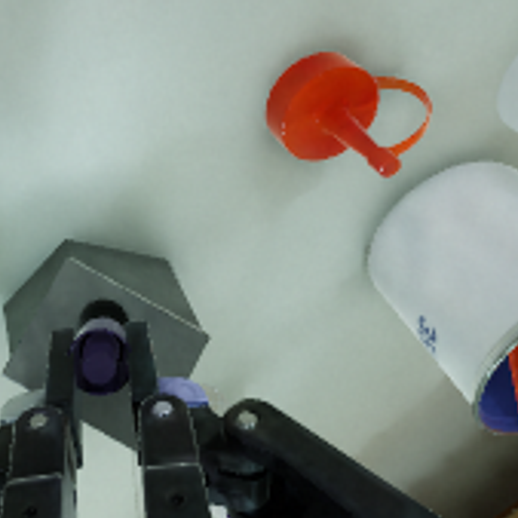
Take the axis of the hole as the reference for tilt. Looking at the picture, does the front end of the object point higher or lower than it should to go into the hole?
higher

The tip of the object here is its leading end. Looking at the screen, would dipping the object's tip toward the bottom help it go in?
Yes

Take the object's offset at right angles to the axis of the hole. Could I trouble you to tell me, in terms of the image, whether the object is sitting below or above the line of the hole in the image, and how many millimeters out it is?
Below, 2 mm

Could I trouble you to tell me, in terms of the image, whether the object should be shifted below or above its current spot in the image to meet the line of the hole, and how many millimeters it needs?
Above, 2 mm

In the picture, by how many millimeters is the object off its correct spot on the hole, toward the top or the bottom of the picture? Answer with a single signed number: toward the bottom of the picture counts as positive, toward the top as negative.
+2 mm
